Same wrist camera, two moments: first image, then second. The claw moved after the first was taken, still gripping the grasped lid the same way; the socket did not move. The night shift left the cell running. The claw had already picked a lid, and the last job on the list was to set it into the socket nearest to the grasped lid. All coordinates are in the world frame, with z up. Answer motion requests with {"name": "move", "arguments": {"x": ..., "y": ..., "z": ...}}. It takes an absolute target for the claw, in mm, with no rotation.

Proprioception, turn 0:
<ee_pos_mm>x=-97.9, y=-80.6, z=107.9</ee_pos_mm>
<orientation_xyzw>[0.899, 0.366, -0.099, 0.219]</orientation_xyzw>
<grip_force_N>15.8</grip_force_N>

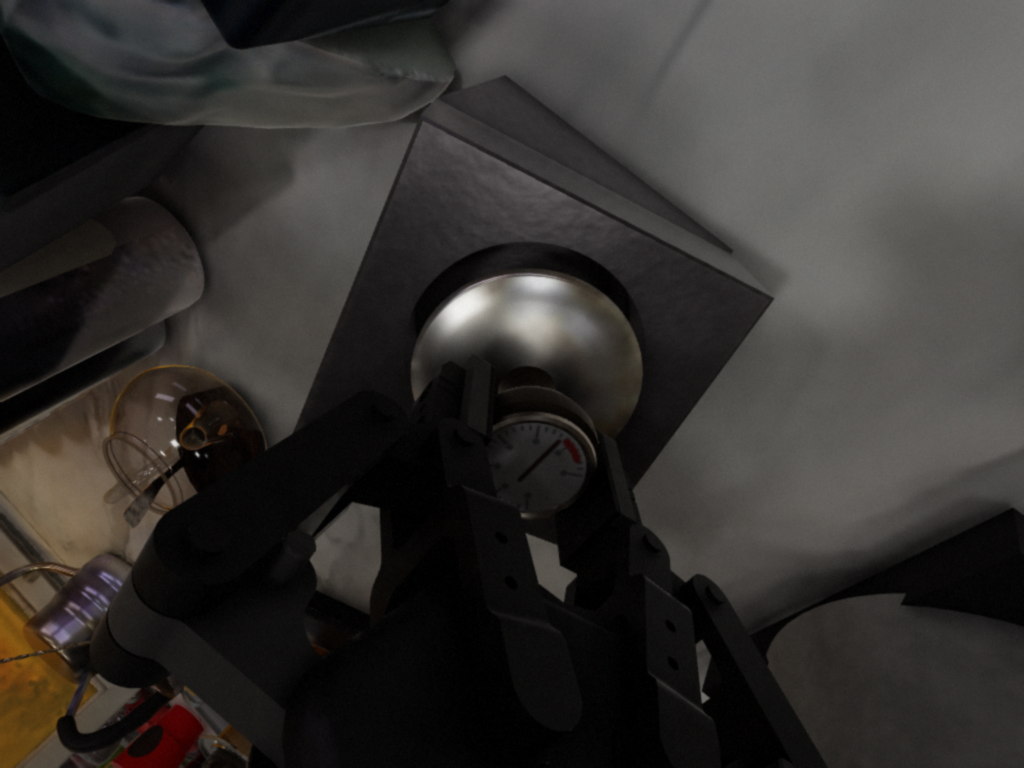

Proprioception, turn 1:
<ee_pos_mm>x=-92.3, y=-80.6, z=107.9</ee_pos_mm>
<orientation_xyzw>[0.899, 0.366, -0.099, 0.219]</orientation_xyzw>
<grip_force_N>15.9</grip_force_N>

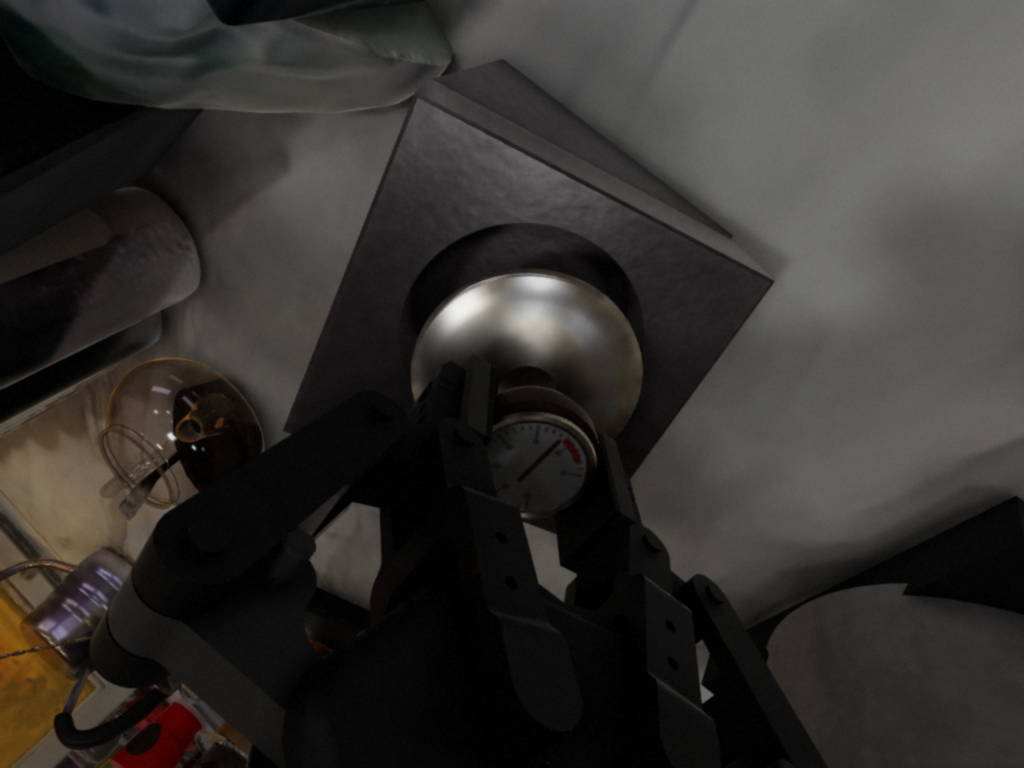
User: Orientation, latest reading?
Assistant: [0.899, 0.366, -0.099, 0.219]
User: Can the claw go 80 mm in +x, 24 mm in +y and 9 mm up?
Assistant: {"name": "move", "arguments": {"x": -12.3, "y": -56.6, "z": 116.9}}
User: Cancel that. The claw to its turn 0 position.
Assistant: {"name": "move", "arguments": {"x": -97.9, "y": -80.6, "z": 107.9}}
